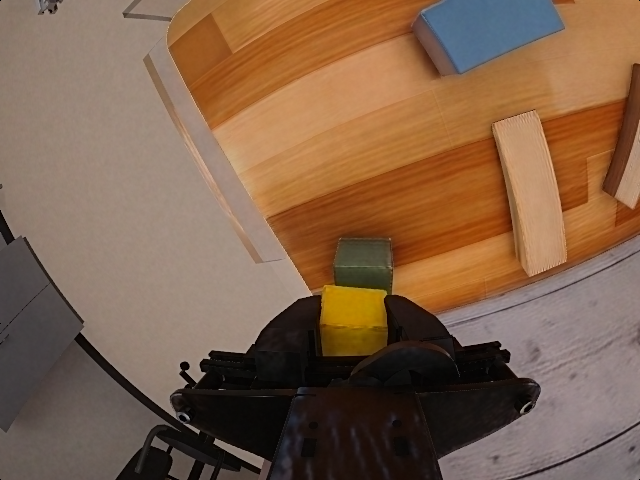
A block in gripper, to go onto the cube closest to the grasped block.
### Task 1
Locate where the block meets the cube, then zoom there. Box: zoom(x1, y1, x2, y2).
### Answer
zoom(280, 240, 420, 380)
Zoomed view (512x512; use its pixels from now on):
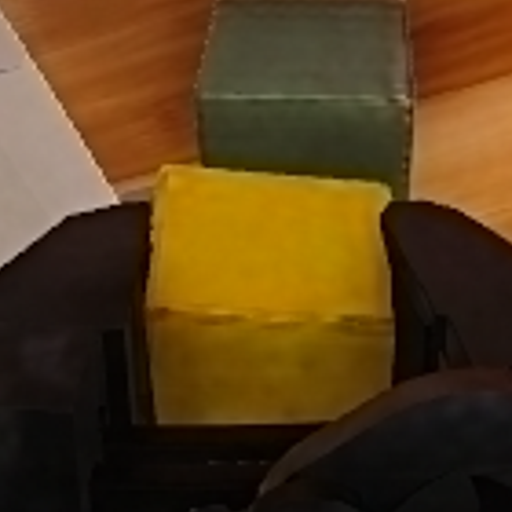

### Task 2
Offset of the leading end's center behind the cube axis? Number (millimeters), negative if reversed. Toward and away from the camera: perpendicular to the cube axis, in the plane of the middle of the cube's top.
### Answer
1.0

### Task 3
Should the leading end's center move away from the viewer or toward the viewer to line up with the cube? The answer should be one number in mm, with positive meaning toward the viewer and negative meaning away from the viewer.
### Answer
1.0

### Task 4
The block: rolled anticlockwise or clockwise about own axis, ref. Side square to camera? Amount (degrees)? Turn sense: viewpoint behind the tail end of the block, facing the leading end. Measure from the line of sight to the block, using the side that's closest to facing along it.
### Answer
8 deg clockwise

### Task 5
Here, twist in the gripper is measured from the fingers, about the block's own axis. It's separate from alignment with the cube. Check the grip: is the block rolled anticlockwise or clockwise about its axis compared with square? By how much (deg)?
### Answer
9 deg clockwise

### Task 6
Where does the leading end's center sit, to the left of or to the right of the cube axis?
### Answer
Left

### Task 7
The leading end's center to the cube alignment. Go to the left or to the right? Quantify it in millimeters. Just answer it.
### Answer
4.7 mm right

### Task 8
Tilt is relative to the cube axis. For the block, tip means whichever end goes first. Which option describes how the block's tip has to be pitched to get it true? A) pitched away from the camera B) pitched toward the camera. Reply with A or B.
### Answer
B

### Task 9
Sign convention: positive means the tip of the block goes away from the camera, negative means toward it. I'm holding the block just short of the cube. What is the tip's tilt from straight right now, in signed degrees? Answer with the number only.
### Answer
9

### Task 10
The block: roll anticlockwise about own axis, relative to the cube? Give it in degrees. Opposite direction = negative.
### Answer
-9

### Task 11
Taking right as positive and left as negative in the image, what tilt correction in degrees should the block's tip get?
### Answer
5°

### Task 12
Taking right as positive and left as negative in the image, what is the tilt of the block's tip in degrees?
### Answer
-5°

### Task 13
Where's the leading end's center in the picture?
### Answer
[261, 263]

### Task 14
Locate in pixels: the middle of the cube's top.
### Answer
[304, 181]

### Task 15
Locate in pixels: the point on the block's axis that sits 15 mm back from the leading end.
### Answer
[263, 338]

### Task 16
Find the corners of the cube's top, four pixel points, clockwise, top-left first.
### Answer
[190, 96], [416, 98], [405, 256], [205, 252]

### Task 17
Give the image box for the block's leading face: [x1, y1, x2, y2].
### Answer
[144, 159, 390, 353]

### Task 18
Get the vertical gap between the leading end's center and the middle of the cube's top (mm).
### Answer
16.0

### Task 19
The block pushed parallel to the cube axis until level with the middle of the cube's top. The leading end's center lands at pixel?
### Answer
[271, 184]

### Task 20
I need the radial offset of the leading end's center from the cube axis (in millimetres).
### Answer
4.8
